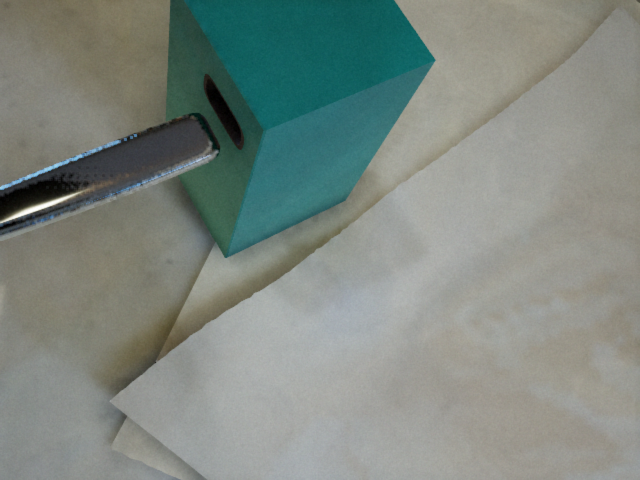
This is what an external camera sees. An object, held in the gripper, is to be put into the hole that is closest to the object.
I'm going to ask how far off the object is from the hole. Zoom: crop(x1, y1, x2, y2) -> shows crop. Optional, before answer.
crop(60, 0, 330, 270)
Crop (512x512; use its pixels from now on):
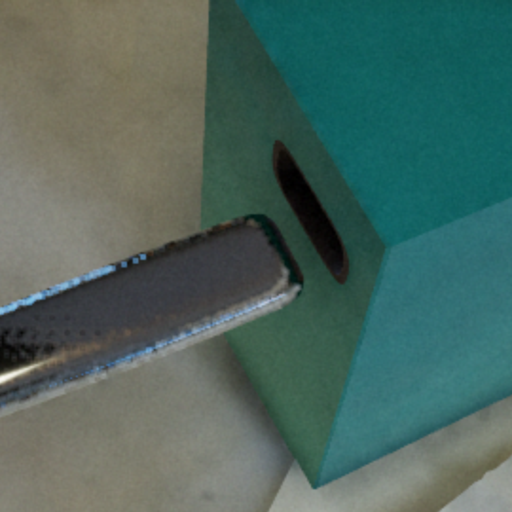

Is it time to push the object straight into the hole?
No. Tilt the object's rear end 5 deg nearer to the camera, pivoting on its leading end. Shift the object 4.0 mm toward the top of the picture. Then guide it straight in.

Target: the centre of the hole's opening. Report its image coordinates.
(309, 212)

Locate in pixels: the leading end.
(289, 251)

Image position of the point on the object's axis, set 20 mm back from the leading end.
(156, 302)

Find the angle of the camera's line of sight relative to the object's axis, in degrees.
78 deg

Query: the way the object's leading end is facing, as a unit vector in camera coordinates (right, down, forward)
[0.87, -0.40, 0.29]

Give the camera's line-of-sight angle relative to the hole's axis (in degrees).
71 deg

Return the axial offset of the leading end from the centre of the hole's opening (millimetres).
4.9 mm

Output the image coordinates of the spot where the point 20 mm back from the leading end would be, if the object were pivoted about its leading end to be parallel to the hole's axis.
(159, 303)

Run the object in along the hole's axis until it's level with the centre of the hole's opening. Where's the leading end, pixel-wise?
(320, 239)

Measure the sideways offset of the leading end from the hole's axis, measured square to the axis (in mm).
4.0 mm
